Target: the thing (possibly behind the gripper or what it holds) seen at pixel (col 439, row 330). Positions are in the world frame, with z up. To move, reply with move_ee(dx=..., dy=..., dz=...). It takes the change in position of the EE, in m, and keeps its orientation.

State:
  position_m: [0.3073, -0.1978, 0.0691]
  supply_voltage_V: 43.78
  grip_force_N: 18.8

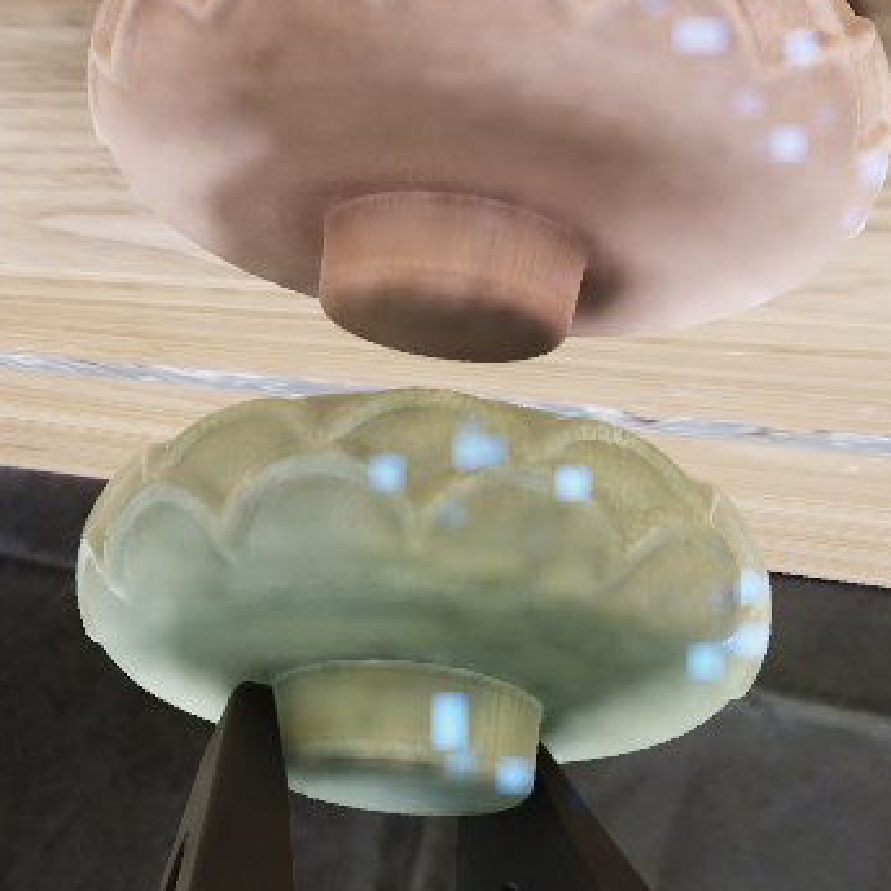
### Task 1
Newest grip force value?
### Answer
18.8 N
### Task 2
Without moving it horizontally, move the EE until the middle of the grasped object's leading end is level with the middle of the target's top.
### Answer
move_ee(dx=0.0000, dy=0.0000, dz=-0.0215)
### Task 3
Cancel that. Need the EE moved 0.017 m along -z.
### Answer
move_ee(dx=0.0000, dy=0.0000, dz=-0.0170)
